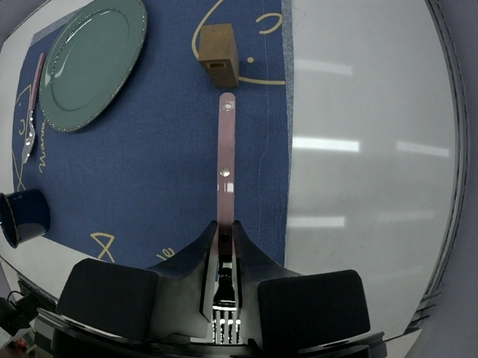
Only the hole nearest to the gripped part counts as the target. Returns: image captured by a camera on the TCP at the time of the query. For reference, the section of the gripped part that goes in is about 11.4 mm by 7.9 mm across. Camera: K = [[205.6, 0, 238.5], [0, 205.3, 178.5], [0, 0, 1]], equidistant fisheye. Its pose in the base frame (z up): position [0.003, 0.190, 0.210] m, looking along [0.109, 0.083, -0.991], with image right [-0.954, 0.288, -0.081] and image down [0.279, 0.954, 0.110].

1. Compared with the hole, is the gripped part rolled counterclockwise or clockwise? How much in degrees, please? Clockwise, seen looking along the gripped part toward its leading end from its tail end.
Hard to tell from this view: probably between 14 degrees clockwise and 17 degrees counterclockwise. I'd look again from closer, or from another side.

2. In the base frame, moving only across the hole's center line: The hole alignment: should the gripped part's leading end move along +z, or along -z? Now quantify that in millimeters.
-z, 1 mm

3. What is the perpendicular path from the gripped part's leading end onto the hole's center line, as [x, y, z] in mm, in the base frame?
[9.5, -3.0, -1.5]

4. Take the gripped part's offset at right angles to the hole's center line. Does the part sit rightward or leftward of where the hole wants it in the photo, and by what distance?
Rightward, 10 mm

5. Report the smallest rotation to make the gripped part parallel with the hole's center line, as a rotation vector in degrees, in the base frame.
[-7, 2, -1]

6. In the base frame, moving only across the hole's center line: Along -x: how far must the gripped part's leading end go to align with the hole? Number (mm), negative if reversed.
-9

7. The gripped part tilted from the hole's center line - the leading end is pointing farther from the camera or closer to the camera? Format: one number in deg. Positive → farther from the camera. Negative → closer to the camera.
7

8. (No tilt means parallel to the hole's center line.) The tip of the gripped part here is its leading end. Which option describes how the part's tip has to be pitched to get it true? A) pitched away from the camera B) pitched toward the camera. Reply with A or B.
B

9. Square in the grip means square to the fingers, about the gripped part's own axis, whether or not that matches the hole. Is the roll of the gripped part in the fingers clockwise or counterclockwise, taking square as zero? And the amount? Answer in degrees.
Unclear from this view: somewhere between 22 degrees clockwise and 8 degrees counterclockwise. A closer look or another angle would help.

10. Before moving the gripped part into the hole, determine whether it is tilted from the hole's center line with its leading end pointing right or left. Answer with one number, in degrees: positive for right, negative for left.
0

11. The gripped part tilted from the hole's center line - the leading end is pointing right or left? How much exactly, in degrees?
0 degrees

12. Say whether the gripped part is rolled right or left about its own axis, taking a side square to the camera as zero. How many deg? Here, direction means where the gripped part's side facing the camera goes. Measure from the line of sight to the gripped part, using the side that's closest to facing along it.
Unclear from this view: probably between 30 degrees left and 1 degree right. I'd look again from closer, or from another side.
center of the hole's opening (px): (216, 65)
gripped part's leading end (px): (227, 94)
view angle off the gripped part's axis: 66 degrees
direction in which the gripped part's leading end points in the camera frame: [0.01, -1.00, 0.01]
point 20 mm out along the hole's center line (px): (215, 88)
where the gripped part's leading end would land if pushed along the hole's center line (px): (228, 64)
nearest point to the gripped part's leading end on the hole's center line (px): (215, 95)
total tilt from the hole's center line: 7 degrees
